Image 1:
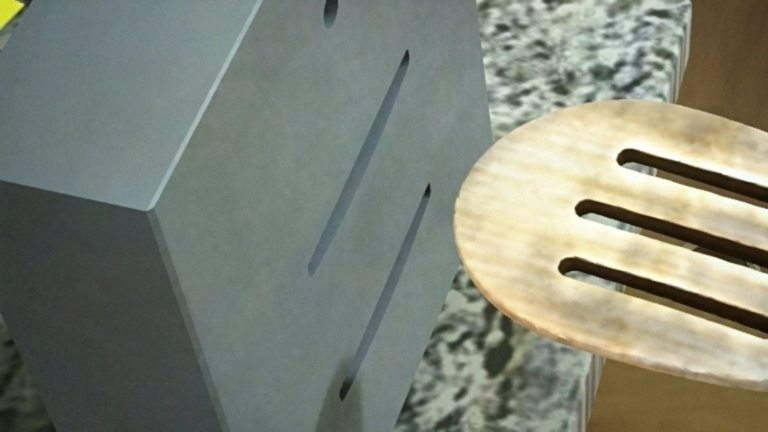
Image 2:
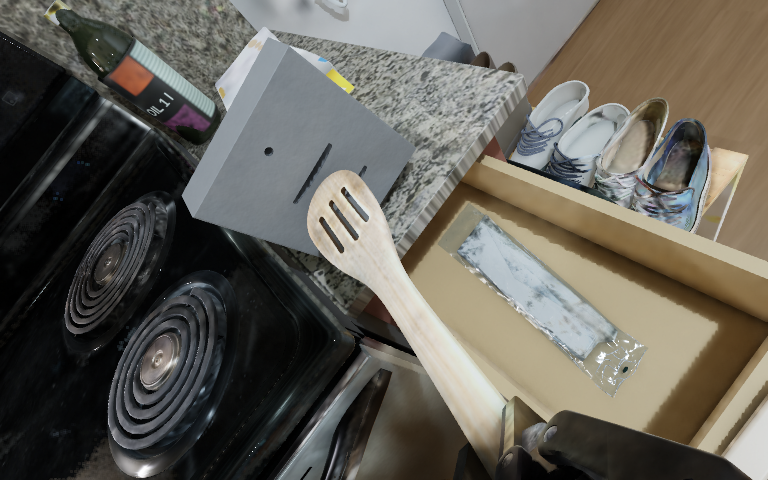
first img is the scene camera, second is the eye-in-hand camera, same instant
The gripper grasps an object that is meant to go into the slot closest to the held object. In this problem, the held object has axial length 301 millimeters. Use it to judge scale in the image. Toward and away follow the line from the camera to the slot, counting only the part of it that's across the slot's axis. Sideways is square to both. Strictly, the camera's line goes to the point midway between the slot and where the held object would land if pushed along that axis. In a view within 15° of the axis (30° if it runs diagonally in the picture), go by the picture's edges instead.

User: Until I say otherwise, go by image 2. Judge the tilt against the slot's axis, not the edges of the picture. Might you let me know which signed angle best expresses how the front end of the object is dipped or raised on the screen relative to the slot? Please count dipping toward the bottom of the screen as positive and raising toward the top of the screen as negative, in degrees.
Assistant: -8°
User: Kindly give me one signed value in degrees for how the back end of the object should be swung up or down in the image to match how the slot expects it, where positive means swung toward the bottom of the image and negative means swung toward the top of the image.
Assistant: -8°
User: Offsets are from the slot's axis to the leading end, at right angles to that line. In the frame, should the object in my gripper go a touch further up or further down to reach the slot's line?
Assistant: up
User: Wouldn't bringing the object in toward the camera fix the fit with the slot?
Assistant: No
